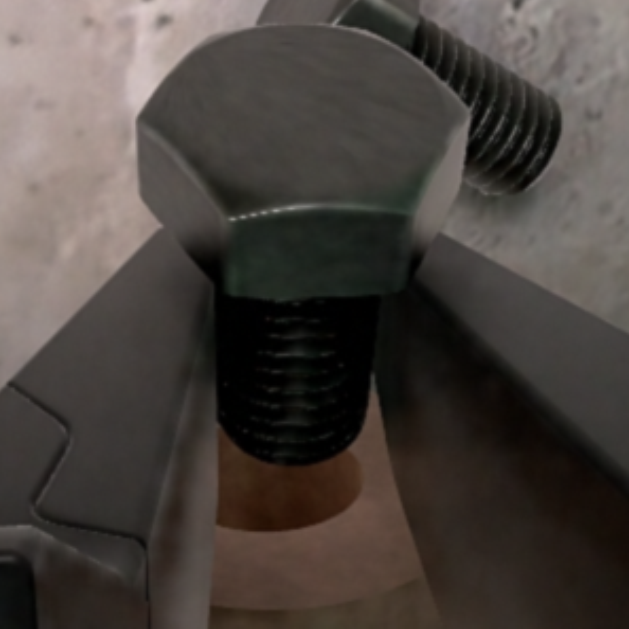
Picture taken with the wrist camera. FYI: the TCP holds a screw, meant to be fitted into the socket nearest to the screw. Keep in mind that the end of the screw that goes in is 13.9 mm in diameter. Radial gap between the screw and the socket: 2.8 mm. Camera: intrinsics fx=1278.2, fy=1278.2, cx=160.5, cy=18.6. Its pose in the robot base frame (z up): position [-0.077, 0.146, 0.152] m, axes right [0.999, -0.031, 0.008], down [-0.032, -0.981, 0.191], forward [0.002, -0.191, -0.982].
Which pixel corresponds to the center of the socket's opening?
[262, 473]

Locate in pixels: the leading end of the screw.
[290, 407]

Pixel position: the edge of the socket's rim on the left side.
[161, 471]

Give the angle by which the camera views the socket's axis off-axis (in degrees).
59

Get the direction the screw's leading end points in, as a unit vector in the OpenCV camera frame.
[0.02, 0.82, 0.57]

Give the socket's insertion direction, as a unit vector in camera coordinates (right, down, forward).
[0.03, 0.98, 0.19]

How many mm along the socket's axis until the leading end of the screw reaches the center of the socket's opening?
12.2 mm

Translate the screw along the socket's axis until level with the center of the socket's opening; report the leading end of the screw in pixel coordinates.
[291, 534]

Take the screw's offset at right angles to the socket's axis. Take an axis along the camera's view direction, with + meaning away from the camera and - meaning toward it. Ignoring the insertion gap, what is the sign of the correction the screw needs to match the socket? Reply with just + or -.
+

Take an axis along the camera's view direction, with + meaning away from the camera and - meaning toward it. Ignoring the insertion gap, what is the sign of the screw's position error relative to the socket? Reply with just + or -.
-

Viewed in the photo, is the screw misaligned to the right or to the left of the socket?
Right

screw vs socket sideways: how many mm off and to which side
2.7 mm, right

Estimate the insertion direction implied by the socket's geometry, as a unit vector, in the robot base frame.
[0.00, -1.00, 0.00]

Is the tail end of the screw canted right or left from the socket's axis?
right

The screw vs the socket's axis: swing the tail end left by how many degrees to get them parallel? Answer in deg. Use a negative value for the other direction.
+2

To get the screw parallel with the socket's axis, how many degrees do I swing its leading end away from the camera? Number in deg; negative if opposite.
-23

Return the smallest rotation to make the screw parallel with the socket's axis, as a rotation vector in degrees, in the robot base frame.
[-23, 0, 0]

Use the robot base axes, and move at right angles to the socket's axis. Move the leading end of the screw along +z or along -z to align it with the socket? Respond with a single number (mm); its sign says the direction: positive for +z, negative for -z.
-10.2

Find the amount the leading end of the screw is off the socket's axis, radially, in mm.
10.4
